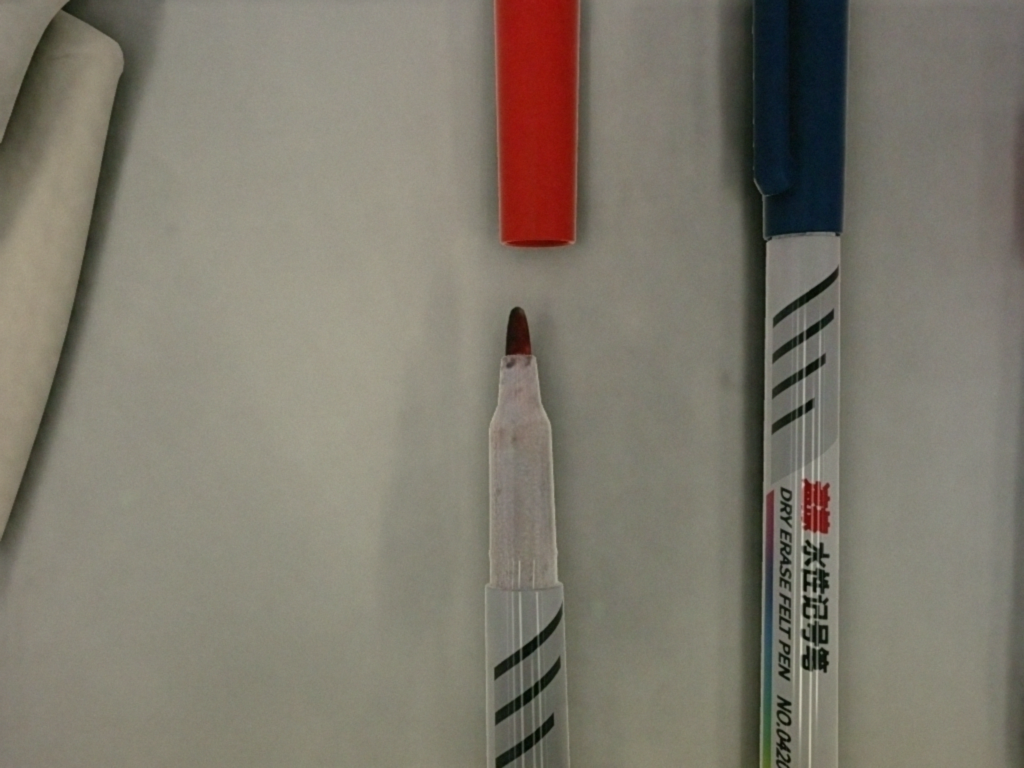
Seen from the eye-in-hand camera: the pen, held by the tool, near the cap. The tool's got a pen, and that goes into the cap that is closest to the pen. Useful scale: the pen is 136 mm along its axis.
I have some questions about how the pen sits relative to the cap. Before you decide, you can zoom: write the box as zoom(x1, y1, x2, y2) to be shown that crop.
zoom(280, 110, 680, 510)
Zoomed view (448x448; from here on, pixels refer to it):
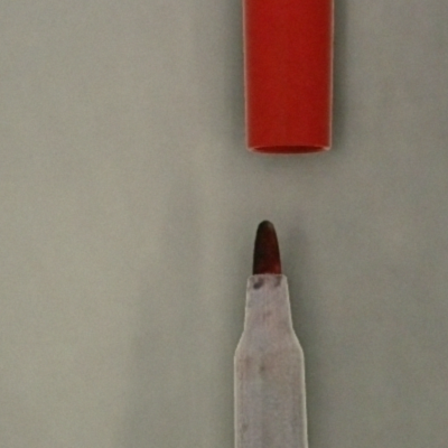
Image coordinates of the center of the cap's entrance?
(288, 149)
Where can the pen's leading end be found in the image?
(265, 220)
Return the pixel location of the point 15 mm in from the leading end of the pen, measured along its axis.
(268, 345)
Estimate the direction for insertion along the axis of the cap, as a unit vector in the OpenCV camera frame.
[-0.01, -1.00, -0.08]
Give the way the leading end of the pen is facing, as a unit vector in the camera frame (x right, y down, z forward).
[-0.02, -0.99, 0.13]
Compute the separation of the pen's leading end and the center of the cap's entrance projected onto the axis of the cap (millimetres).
9.3 mm
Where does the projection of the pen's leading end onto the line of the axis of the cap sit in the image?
(288, 221)
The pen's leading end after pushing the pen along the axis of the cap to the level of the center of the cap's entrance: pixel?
(265, 142)
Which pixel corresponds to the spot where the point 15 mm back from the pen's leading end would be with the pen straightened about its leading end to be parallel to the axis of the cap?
(266, 344)
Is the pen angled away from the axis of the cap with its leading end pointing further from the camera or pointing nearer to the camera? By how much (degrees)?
Further, 12°
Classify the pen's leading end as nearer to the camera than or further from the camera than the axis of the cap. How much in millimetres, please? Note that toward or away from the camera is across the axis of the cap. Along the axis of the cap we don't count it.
Nearer, 7.9 mm
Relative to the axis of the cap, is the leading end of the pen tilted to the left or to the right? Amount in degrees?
Left, 1°
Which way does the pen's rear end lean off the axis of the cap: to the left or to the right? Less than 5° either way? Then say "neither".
neither
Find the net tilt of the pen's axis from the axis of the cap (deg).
12°
